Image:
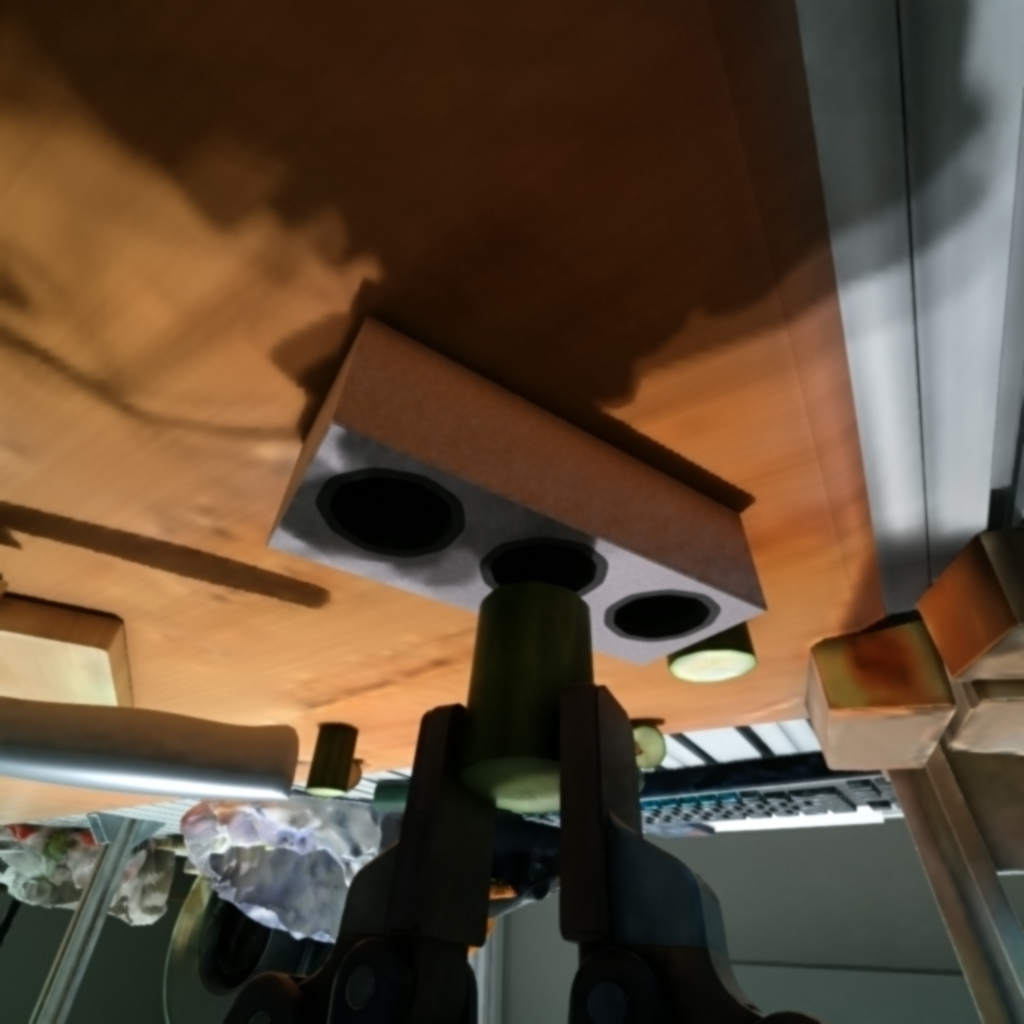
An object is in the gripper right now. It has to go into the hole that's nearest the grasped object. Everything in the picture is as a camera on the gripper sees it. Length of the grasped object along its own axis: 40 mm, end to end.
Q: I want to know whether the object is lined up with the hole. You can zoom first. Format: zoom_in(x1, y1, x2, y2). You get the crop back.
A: zoom_in(330, 470, 690, 830)
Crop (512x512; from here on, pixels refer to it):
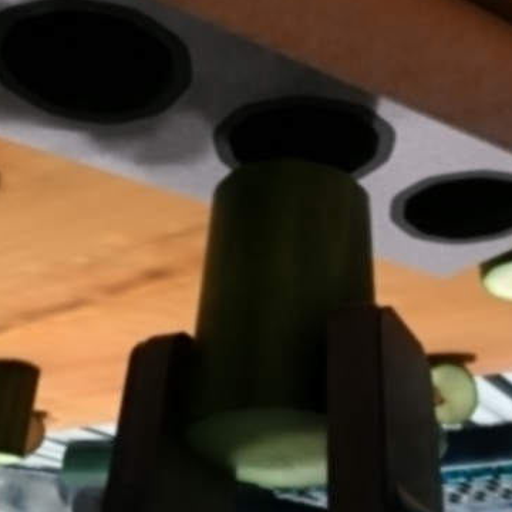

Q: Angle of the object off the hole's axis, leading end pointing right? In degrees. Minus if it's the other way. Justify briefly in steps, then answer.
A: Leading end at (290, 209)
30 mm back along its center line: (284, 378)
If it were straight, that would be at (291, 392)
The difference has a component of 6.2 px left
At about 6.84 px/mm, that's 6.2 / 6.84 = 0.9 mm
Its tail end leans asin(0.9 / 30) = 2° that way, so its leading end points right
So: 2

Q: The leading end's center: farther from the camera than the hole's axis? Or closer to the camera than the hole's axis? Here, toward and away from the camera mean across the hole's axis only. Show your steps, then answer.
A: Leading end at (290, 209), hole at (303, 147)
Gap along the axis ≈ 13.8 mm
Pushed straight in, it lands at (290, 140)
Its miss has a component of 6.3 px closer to the camera
Scale that way ≈ 2.86 px/mm
Offset = 6.3 / 2.86 = 2.2 mm
So: Closer

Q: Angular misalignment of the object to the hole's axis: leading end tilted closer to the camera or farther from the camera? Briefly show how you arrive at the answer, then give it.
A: If it were straight, the object would be seen about 63° from end-on
It's seen about 53° from end-on
Its tail end leans 63 - 53 = 10° closer to the camera, so its leading end points farther from the camera
So: Farther
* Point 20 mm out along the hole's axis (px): (305, 248)
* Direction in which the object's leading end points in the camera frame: [0.06, -0.67, 0.74]
